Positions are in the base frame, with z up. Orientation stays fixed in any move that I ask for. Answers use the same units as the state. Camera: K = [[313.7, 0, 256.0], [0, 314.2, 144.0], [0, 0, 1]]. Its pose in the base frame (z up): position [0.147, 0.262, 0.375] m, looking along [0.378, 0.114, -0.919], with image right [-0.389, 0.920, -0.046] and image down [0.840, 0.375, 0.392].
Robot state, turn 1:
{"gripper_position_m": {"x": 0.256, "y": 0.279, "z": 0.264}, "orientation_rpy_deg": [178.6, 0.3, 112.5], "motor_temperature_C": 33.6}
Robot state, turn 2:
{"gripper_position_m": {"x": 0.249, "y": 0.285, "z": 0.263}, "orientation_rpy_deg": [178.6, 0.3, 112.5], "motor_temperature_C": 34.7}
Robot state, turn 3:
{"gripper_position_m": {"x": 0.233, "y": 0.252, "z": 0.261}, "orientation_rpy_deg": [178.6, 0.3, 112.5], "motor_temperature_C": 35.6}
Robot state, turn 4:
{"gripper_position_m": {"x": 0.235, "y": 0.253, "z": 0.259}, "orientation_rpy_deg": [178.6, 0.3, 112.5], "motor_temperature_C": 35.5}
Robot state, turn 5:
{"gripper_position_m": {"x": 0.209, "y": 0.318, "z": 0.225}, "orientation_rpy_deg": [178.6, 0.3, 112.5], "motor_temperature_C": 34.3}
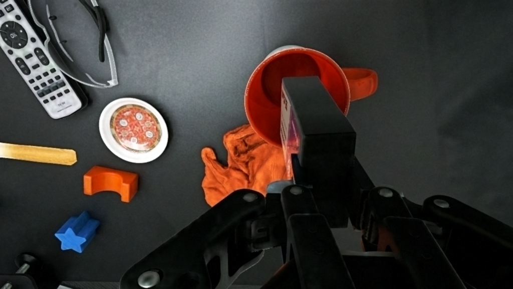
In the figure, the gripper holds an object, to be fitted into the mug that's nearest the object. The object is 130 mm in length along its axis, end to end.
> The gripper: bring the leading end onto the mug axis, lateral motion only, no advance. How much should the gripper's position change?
{"x": -0.003, "y": -0.002, "z": 0.000}
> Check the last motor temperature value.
34.3 C
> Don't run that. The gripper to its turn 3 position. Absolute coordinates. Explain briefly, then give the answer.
Now at {"x": 0.209, "y": 0.318, "z": 0.225}
Move by {"x": 0.024, "y": -0.066, "z": 0.036}
x: 0.209 + 0.024 = 0.233
y: 0.318 - 0.066 = 0.252
z: 0.225 + 0.036 = 0.261
So: {"x": 0.233, "y": 0.252, "z": 0.261}
